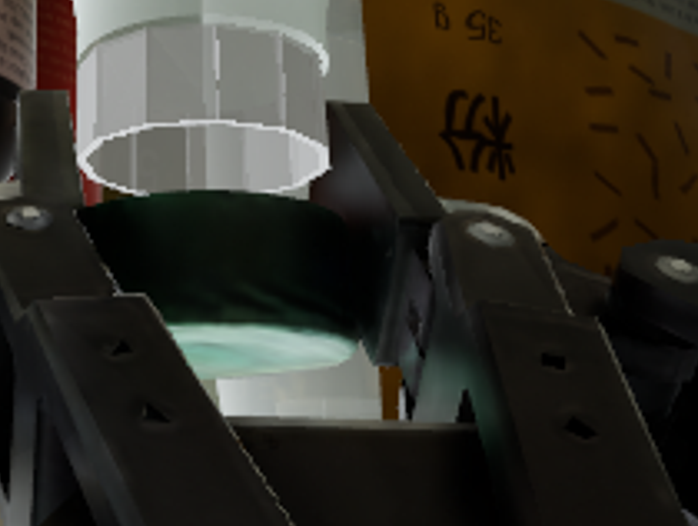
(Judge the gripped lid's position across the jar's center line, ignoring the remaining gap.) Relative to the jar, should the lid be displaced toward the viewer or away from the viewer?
Toward the viewer

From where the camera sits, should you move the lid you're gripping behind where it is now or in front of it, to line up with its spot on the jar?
In front

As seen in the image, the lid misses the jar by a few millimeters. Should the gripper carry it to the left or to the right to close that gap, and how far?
To the right, 0.8 mm

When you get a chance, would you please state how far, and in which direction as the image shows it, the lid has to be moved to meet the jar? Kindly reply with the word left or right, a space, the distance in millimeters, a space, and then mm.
right 0.8 mm

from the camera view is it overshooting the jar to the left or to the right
to the left

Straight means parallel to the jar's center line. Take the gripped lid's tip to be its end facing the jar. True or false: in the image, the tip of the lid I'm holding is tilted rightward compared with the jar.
False

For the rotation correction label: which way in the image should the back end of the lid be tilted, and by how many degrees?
Left, 2°

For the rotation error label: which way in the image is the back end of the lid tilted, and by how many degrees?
Right, 2°
